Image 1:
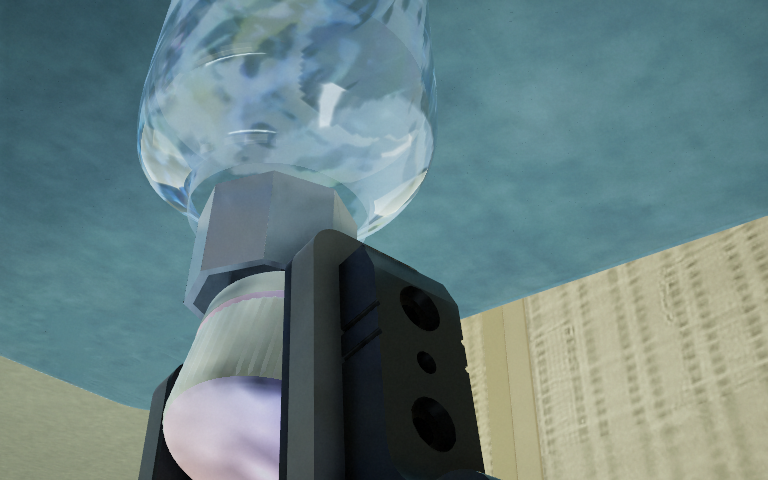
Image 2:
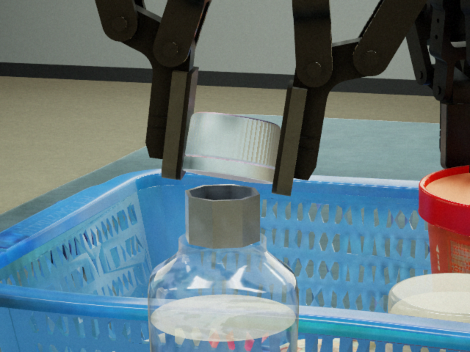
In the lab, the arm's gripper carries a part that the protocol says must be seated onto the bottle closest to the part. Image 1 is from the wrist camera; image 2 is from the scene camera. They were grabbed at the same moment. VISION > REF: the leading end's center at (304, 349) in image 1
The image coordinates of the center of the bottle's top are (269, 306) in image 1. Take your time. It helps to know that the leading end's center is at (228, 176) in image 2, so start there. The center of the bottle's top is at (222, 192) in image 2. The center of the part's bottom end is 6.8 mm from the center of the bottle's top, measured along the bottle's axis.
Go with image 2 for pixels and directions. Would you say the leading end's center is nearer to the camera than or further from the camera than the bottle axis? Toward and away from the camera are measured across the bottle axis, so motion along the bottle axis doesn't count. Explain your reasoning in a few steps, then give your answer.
Image 2: leading end at (228, 176), bottle at (222, 192)
Image 1: leading end at (304, 349), bottle at (269, 306)
Let g be the gap along the axis, d the offset away from image 2's camera, and s the offset to the right in image 2
s ≈ 2.1 mm
In image 2 it looks 5.3 mm out along the axis: 0.97 g + 0.23 d = 5.3
In image 1 it looks 6.1 mm across the axis (right is positive): -0.91 d + 0.41 s = 6.1
Solving: g = 6.8 mm, d = -5.8 mm
=> Nearer
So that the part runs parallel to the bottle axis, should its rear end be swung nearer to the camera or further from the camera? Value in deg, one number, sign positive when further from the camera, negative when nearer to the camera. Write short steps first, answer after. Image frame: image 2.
If it were straight, the part would be seen about 77° from end-on
It's seen about 93° from end-on
Its rear end leans 93 - 77 = 16° further from the camera, so its leading end points nearer to the camera
=> -16
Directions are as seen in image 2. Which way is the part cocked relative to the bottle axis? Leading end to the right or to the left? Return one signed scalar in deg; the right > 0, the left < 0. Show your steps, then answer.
Leading end at (228, 176)
20 mm back along its center line: (236, 119)
If it were straight, that would be at (227, 119)
The difference has a component of 9.2 px to the right
At about 2.91 px/mm, that's 9.2 / 2.91 = 3.2 mm
Its rear end leans asin(3.2 / 20) = 9° that way, so its leading end points to the left
=> -9
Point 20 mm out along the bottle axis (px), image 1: (256, 425)
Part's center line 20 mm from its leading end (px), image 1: (271, 455)
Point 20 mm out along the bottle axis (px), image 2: (221, 136)
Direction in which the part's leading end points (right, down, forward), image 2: [-0.15, 0.99, -0.06]
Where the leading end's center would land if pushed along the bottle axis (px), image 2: (228, 196)
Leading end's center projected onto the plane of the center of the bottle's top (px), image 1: (307, 311)
